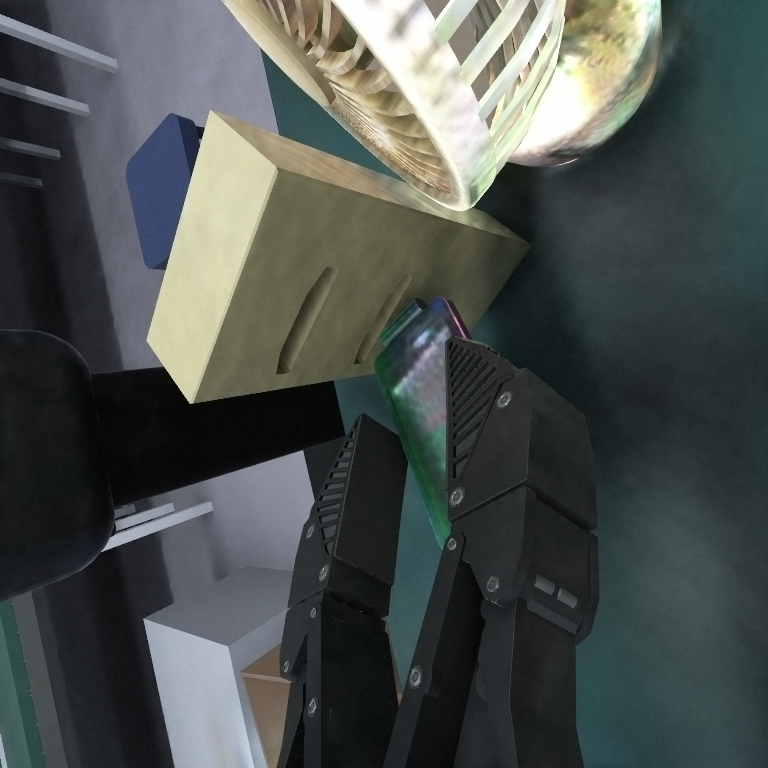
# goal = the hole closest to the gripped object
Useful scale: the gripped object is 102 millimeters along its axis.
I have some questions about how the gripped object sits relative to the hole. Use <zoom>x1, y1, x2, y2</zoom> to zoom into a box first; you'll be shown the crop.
<zoom>310, 230, 570, 490</zoom>
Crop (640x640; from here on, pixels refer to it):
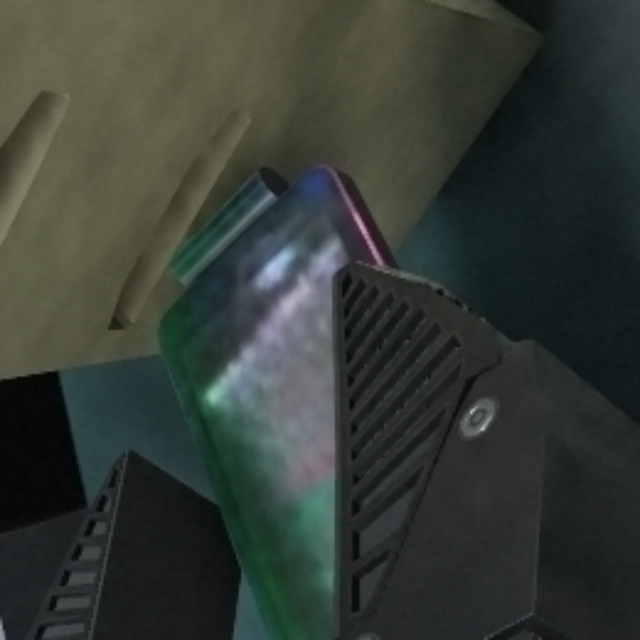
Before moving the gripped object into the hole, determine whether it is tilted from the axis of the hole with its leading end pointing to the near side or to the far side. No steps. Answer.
Far side
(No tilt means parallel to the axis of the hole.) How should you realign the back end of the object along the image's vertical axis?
Tilt it up
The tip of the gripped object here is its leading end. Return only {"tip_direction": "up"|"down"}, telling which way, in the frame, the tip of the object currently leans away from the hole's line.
{"tip_direction": "up"}
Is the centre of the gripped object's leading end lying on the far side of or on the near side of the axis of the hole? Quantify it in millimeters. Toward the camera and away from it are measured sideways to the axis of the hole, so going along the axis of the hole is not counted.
Far side, 1 mm
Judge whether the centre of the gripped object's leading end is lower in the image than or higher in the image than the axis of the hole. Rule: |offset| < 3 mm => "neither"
Higher
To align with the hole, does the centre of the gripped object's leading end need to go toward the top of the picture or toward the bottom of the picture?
Down
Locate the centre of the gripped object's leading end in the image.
(223, 214)
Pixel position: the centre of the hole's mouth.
(172, 227)
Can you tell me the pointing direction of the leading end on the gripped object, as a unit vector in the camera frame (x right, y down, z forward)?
[-0.30, -0.80, 0.52]
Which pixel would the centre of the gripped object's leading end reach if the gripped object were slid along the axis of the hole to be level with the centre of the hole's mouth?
(203, 195)
